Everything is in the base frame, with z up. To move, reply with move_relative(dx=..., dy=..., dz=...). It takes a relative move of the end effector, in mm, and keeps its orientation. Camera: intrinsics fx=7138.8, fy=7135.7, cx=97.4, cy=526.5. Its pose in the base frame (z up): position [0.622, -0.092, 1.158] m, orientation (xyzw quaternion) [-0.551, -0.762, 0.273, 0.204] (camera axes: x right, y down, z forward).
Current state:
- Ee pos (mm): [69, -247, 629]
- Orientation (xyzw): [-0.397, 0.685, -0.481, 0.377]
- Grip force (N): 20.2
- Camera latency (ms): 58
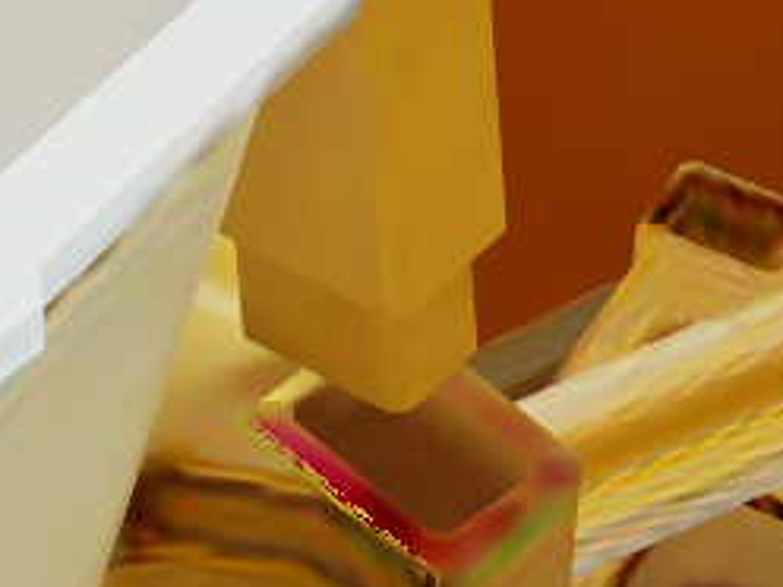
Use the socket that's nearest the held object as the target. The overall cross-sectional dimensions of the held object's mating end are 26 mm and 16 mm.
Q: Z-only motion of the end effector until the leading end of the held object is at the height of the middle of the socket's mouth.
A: move_relative(dx=0, dy=0, dz=-5)

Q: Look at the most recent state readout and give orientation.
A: [-0.397, 0.685, -0.481, 0.377]

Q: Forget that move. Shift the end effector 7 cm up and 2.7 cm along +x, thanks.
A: move_relative(dx=27, dy=0, dz=70)
